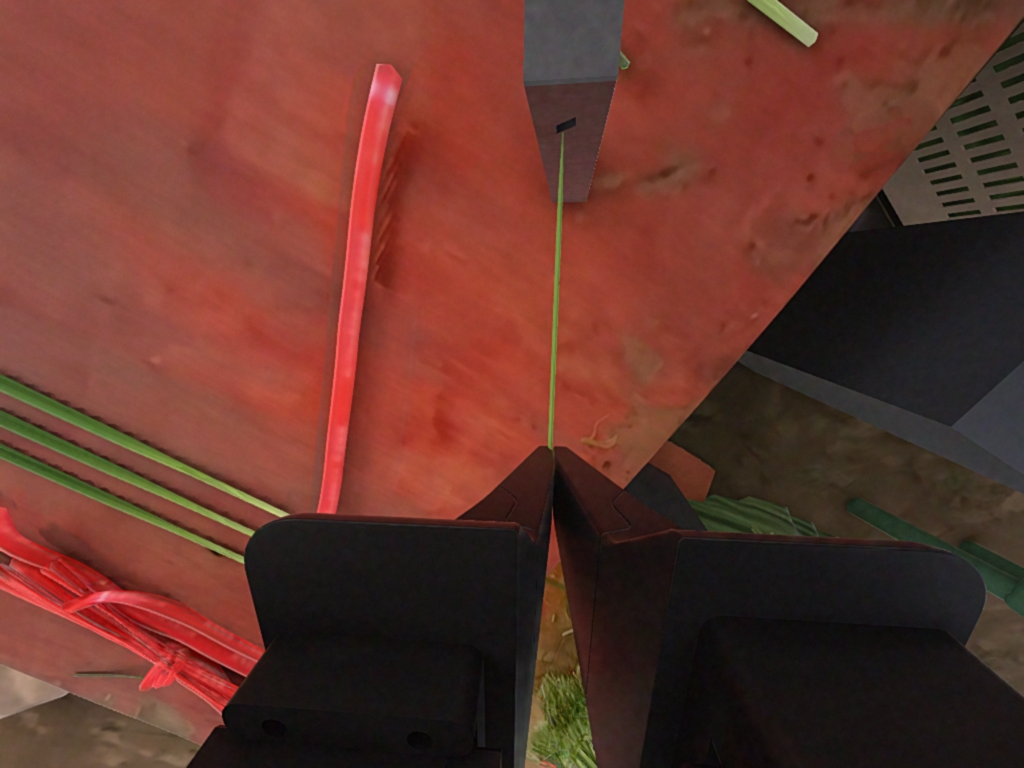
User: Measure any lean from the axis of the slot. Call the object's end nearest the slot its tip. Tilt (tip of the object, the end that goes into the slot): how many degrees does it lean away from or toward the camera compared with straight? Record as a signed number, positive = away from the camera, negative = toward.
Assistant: 4°
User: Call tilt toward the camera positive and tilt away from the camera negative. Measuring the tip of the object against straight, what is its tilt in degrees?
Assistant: -4°
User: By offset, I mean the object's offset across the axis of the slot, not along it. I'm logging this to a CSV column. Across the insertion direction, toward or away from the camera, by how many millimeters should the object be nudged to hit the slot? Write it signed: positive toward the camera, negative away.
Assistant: 2.3
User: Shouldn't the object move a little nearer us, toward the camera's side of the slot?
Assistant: Yes
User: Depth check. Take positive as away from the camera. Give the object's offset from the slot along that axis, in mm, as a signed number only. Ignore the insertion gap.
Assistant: +2.3
